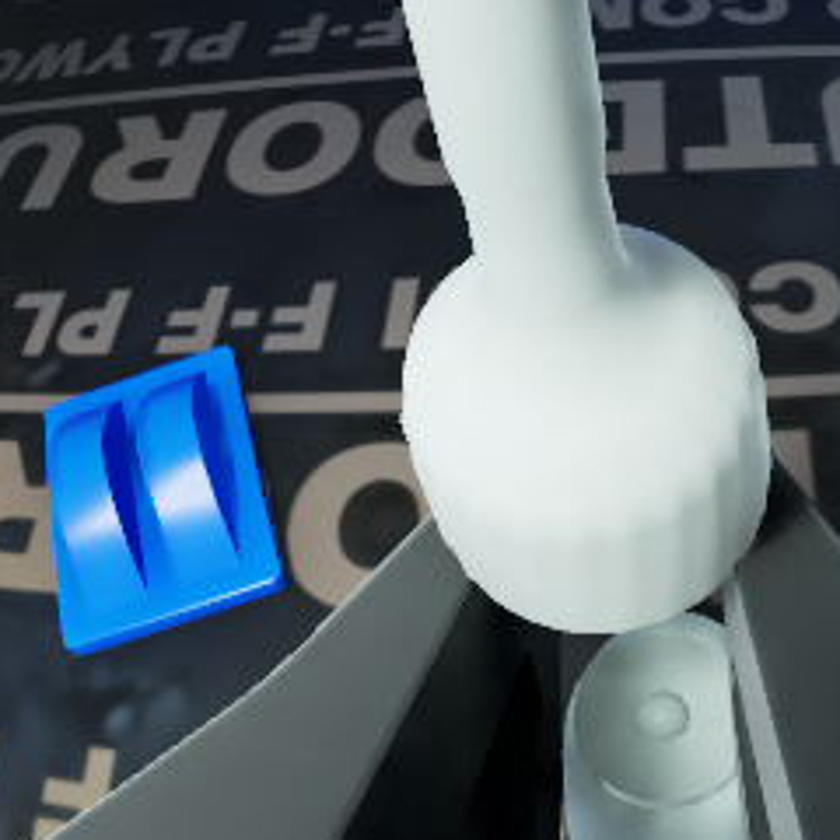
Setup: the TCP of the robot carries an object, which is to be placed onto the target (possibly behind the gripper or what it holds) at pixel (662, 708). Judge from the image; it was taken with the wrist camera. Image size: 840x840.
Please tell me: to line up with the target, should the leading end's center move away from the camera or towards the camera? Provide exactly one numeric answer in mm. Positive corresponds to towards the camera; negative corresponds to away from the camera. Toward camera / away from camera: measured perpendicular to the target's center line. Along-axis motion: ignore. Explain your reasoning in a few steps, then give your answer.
Leading end at (602, 478), target at (662, 708)
Gap along the axis ≈ 26.2 mm
Pushed straight on, it lands at (633, 660)
Its miss has a component of 52.5 px away from the camera
Scale that way ≈ 12.41 px/mm
Offset = 52.5 / 12.41 = 4.2 mm
Final answer: 4.2
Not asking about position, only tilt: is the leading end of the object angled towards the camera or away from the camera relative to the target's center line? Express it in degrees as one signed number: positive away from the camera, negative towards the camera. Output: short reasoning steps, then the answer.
Leading end at (602, 478)
30 mm back along its center line: (505, 51)
If it were straight, that would be at (533, 3)
The difference has a component of 40.9 px towards the camera
At about 16.67 px/mm, that's 40.9 / 16.67 = 2.5 mm
Its upper end leans asin(2.5 / 30) = 5° that way, so its leading end points away from the camera
Final answer: 5
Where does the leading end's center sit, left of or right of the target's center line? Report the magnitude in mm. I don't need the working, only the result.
1.6 mm left
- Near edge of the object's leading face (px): (624, 635)
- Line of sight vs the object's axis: 28°
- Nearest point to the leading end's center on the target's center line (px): (641, 542)
